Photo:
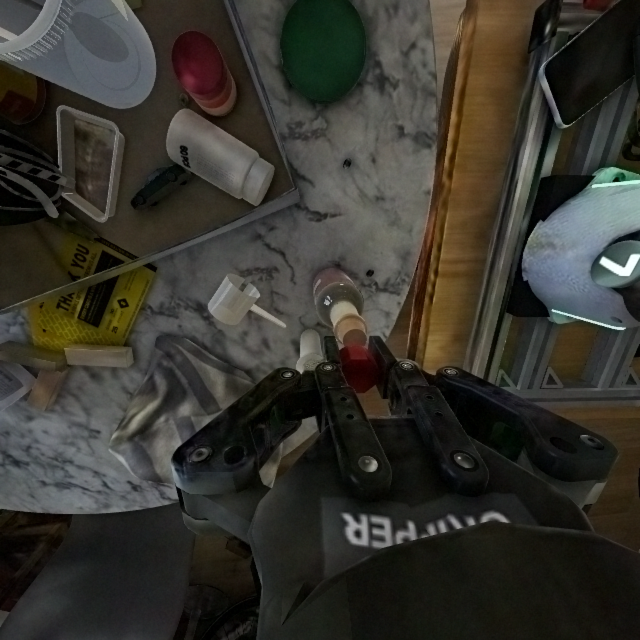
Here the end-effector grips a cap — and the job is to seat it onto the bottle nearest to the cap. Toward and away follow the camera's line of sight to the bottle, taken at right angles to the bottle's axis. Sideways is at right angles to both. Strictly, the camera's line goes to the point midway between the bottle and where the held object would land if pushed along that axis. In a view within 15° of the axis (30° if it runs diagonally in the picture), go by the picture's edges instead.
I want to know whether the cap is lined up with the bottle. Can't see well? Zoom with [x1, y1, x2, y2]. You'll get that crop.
[280, 310, 380, 410]
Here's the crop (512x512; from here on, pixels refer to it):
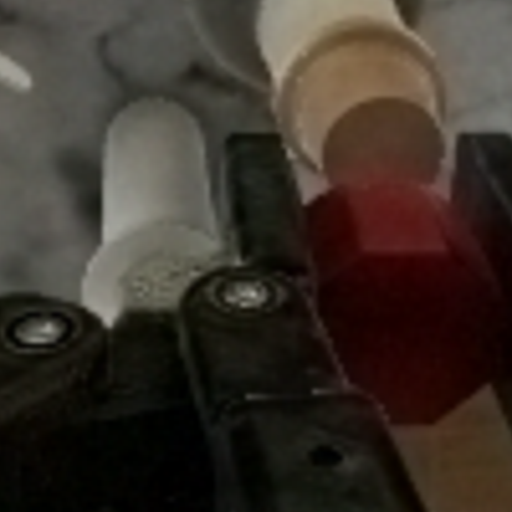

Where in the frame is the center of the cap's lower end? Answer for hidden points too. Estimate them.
(373, 265)

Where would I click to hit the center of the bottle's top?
(382, 155)

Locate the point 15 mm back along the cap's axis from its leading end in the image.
(398, 344)

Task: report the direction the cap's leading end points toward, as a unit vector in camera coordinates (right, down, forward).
[-0.06, -0.42, 0.91]

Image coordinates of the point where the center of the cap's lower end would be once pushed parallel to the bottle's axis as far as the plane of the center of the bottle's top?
(331, 146)

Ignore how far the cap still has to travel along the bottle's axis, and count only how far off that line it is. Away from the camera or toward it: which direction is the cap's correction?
Away from the camera.
